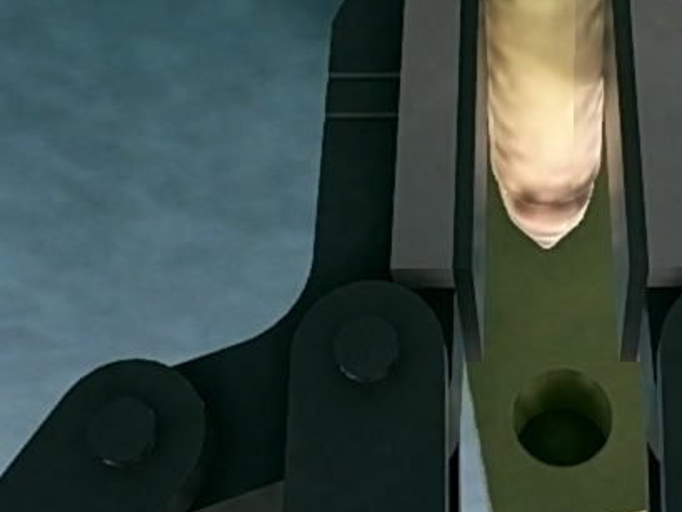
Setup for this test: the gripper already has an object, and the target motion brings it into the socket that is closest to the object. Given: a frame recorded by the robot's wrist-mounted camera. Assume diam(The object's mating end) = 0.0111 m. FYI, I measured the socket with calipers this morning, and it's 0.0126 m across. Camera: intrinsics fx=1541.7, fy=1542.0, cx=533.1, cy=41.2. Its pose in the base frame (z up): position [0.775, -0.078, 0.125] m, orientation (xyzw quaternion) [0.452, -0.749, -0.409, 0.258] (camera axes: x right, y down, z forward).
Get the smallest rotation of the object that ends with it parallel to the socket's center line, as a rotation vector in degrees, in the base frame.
[-2, -4, 0]

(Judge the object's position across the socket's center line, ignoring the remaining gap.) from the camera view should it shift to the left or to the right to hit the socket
to the right

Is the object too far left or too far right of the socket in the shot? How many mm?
Left, 2.4 mm

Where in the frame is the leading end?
(546, 242)

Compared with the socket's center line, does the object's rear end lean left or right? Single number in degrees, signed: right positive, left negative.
-1

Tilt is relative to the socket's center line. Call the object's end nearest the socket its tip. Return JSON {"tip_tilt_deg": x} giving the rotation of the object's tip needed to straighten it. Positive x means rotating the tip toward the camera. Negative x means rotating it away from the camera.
{"tip_tilt_deg": -5}

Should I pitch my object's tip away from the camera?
Yes.

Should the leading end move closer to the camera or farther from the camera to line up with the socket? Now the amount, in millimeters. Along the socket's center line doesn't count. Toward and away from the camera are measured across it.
17.6 mm closer

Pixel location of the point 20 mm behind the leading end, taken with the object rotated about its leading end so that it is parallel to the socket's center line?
(547, 168)

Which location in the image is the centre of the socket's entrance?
(562, 417)

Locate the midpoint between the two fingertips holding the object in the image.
(544, 27)

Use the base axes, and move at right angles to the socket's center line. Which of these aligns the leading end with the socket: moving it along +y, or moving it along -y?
-y

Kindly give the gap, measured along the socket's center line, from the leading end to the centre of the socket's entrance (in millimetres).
13.7

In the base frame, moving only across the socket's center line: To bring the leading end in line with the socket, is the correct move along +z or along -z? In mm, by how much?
17.7 mm +z

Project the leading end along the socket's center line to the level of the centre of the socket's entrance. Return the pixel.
(546, 286)

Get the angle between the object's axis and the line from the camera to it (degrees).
30

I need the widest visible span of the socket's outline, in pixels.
100

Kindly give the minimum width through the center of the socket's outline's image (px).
97

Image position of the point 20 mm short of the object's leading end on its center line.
(545, 155)
